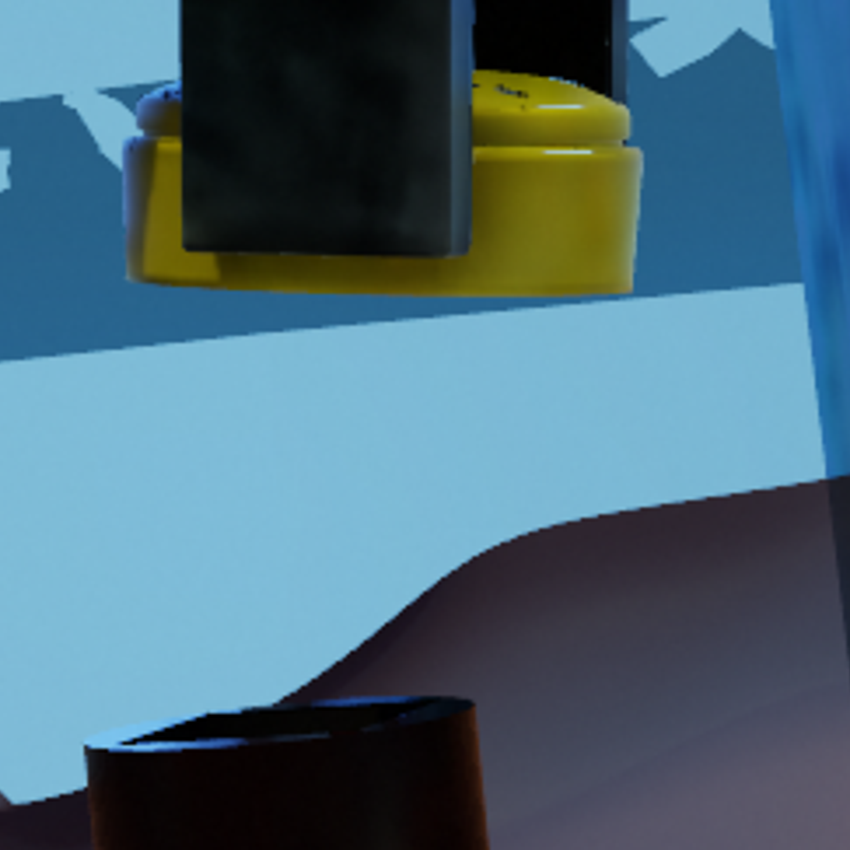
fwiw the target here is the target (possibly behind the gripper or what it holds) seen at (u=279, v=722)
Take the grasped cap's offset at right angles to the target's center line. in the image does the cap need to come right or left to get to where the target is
left
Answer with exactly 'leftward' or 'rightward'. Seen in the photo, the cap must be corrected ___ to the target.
leftward
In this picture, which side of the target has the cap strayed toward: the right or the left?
It has strayed toward the right.
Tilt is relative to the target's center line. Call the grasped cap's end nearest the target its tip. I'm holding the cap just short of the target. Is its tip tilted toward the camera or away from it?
Away from the camera.
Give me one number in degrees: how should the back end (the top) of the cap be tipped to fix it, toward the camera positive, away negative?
-2°
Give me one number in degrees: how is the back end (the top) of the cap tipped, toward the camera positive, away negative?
+2°
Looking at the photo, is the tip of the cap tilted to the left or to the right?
To the left.
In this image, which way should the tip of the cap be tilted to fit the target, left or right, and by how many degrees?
Right, 7 degrees
